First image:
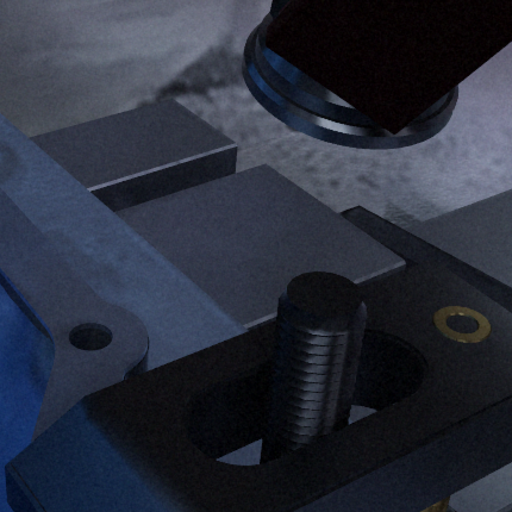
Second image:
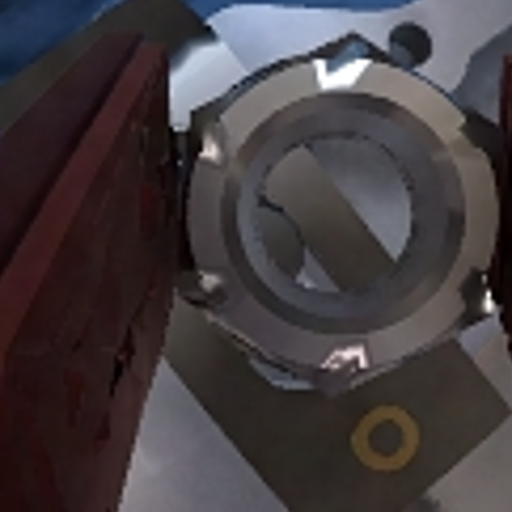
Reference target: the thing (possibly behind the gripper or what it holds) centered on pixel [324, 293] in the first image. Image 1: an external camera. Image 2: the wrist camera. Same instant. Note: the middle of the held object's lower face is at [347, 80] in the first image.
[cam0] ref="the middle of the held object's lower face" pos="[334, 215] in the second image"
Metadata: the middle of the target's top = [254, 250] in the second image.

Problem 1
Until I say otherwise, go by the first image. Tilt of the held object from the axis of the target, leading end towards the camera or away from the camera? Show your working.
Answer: Leading end at [347, 80]
10 mm back along its center line: [364, 22]
If it were straight, that would be at [356, 16]
The difference has a component of 4.2 px towards the camera
At about 2.66 px/mm, that's 4.2 / 2.66 = 1.6 mm
Its rear end leans asin(1.6 / 10) = 9° that way, so its leading end points away from the camera
So: Away
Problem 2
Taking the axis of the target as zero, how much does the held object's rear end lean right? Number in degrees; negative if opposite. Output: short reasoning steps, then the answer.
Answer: Leading end at [347, 80]
10 mm back along its center line: [364, 22]
If it were straight, that would be at [356, 16]
The difference has a component of 9.1 px right
At about 7.09 px/mm, that's 9.1 / 7.09 = 1.3 mm
Its rear end leans asin(1.3 / 10) = 7° that way, so its leading end points left
So: +7
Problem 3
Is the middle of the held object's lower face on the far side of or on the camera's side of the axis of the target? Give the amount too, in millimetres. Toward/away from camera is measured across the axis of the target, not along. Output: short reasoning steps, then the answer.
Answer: Leading end at [347, 80], target at [324, 293]
Gap along the axis ≈ 36.6 mm
Pushed straight on, it lands at [319, 279]
Its miss has a component of 13.2 px away from the camera
Scale that way ≈ 3.49 px/mm
Offset = 13.2 / 3.49 = 3.8 mm
So: 3.8 mm to the far side
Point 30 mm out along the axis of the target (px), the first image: [347, 131]
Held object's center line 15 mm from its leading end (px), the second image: [339, 214]
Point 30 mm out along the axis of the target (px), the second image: [285, 228]
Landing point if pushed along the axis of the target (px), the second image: [282, 245]
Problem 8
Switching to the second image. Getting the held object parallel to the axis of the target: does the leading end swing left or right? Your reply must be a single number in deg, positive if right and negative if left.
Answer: -10
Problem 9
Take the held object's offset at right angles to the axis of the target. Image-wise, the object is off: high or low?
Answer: High
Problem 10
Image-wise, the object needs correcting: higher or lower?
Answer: Lower
